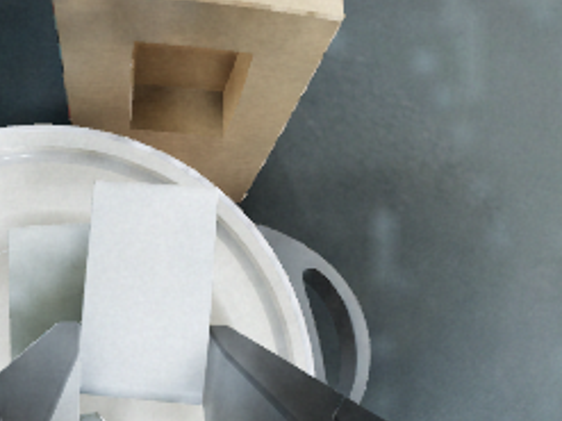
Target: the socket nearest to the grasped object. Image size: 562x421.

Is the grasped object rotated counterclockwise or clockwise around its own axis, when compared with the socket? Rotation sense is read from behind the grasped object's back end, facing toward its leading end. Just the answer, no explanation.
counterclockwise

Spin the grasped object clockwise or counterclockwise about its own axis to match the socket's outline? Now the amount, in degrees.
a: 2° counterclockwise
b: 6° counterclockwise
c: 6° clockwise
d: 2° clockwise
c

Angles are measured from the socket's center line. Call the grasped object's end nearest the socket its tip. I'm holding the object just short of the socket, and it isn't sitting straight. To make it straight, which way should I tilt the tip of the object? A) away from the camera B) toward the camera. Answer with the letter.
A

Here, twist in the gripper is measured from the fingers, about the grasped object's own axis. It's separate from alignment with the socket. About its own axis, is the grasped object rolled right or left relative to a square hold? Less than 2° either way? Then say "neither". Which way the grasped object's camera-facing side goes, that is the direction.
left

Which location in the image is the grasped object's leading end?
[159, 205]

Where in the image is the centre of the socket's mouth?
[184, 95]

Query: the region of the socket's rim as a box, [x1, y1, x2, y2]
[127, 41, 256, 138]

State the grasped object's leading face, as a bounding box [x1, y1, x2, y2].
[94, 177, 218, 227]

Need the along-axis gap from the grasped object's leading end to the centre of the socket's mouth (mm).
25.0 mm

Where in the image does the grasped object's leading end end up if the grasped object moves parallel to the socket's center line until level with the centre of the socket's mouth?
[166, 93]
